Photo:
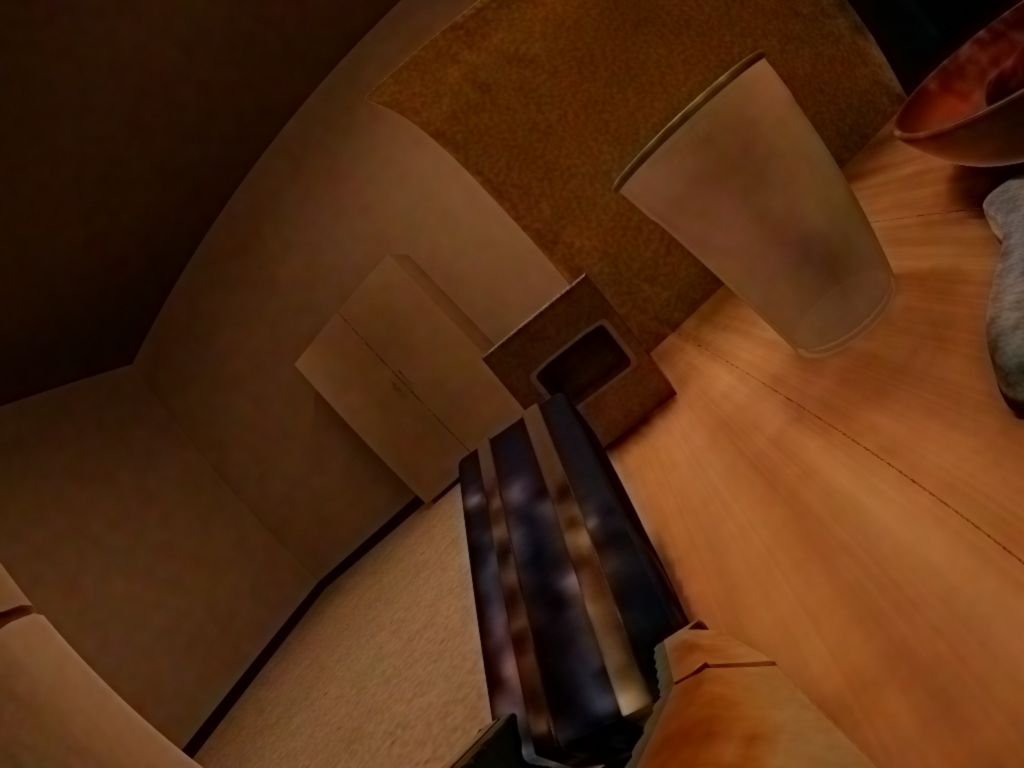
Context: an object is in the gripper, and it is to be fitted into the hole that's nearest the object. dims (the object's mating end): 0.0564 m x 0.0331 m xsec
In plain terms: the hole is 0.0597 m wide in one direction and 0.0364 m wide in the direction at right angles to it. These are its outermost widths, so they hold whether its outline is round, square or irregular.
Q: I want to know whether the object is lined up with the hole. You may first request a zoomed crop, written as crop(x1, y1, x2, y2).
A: crop(110, 178, 700, 768)
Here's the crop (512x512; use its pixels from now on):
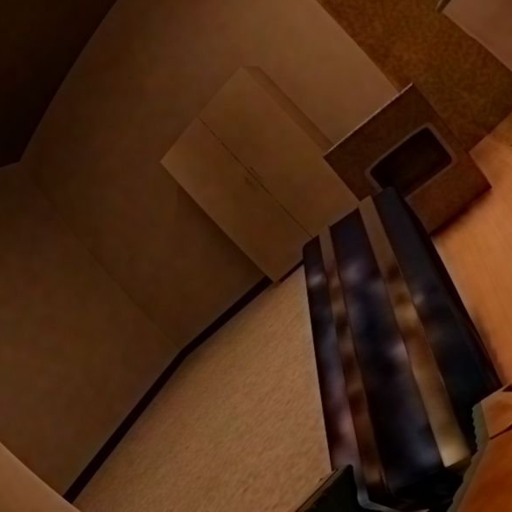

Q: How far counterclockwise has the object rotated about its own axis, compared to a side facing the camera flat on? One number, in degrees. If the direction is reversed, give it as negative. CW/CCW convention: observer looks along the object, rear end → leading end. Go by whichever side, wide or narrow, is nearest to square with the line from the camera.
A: 20.0

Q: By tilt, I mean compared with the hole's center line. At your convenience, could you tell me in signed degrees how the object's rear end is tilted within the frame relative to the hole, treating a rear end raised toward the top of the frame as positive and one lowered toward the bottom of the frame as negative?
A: -12.6°

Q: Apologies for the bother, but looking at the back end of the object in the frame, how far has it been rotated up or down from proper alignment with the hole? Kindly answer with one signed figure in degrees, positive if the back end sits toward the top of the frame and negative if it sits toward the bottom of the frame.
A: -12.6°

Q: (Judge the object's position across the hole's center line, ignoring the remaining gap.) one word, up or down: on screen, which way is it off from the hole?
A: down

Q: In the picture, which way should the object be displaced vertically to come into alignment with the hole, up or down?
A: Up

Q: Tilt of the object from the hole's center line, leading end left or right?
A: Left

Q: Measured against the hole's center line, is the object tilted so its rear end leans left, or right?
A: Right
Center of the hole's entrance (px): [410, 165]
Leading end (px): [361, 233]
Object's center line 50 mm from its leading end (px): [382, 299]
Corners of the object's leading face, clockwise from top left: [298, 243], [389, 180], [422, 223], [336, 280]
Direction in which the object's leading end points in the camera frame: [-0.15, -0.45, 0.88]

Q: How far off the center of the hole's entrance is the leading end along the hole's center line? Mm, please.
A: Unclear from nearly end-on: roughly 112 to 148 mm. A look from the side would help.
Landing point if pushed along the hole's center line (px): [384, 170]
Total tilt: 21.9 deg
